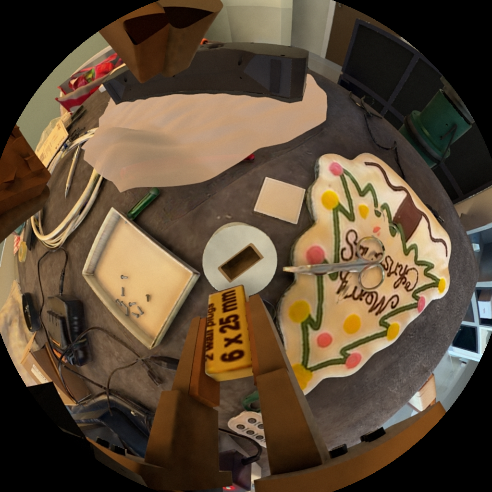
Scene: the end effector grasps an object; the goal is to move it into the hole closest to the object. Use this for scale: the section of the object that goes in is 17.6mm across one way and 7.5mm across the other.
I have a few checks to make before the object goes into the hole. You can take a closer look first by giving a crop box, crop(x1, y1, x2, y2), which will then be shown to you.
crop(120, 220, 310, 410)
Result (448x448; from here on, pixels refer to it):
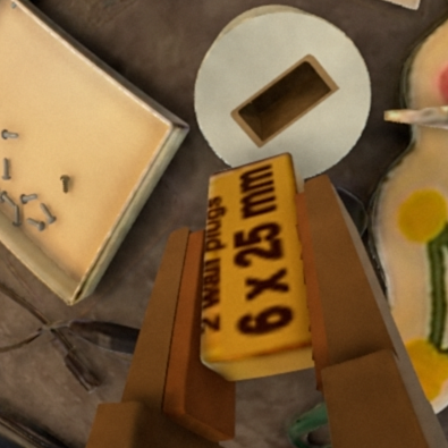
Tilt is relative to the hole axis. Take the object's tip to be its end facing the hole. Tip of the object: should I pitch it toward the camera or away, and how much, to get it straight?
Away, 15°
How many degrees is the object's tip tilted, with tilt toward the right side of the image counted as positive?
2°
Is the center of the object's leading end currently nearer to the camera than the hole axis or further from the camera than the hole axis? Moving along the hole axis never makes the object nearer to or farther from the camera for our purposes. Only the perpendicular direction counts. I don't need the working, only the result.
Further
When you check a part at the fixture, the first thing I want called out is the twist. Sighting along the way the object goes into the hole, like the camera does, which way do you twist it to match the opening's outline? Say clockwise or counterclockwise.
counterclockwise
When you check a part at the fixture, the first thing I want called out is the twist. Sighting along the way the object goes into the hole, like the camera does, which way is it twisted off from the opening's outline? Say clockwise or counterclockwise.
clockwise
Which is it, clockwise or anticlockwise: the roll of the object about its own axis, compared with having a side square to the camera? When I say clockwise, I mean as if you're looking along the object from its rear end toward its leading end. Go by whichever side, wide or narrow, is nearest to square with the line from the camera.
Anticlockwise
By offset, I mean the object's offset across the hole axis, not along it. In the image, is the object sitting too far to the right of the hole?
No
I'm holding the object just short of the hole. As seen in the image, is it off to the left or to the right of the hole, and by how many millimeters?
To the left, 8.2 mm
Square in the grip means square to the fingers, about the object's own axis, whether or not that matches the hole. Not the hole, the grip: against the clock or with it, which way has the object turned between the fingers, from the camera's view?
with
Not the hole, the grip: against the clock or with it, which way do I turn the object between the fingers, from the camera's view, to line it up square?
against
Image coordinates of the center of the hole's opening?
(284, 101)
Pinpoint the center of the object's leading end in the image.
(256, 173)
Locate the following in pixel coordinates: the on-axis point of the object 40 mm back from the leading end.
(265, 356)
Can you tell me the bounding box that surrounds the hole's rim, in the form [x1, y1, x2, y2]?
[236, 57, 332, 142]
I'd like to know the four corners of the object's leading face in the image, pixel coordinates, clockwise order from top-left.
(208, 172), (291, 147), (302, 174), (223, 196)
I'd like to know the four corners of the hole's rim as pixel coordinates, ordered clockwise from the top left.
(236, 111), (307, 57), (332, 90), (262, 142)
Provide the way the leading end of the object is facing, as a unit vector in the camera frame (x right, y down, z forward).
[-0.10, -0.42, 0.90]
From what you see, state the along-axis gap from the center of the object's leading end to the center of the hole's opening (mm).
9.4 mm
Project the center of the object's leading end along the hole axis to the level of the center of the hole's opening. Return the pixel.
(255, 156)
